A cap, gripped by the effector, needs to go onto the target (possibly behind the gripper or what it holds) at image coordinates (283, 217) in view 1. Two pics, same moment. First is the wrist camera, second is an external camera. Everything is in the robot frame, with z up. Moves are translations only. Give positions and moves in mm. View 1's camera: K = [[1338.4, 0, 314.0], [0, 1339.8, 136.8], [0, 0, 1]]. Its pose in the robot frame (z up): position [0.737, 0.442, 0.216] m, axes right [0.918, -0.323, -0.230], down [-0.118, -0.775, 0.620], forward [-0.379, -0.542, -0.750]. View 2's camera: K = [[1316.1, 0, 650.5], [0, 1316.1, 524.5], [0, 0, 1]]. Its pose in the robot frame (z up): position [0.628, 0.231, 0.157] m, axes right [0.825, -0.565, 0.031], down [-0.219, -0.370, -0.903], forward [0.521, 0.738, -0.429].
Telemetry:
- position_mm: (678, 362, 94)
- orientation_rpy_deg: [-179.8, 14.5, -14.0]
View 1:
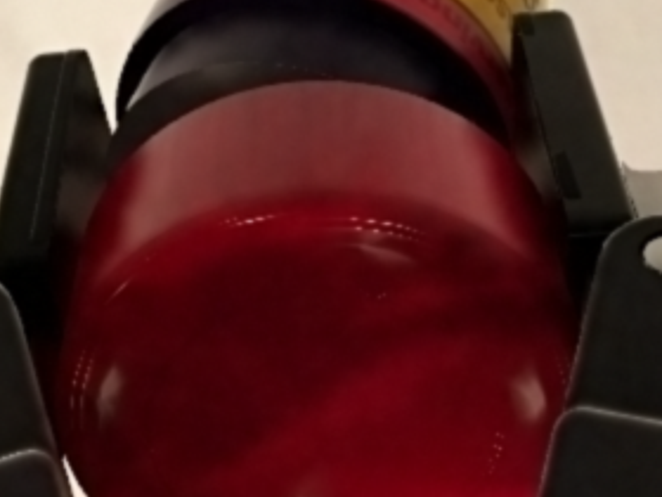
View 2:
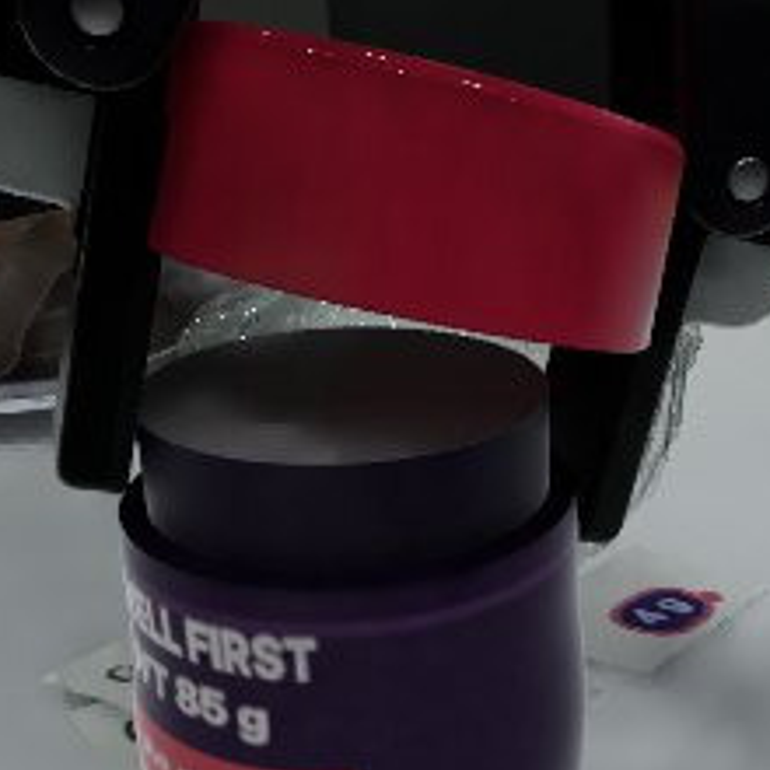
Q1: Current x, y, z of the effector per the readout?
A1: (678, 362, 94)
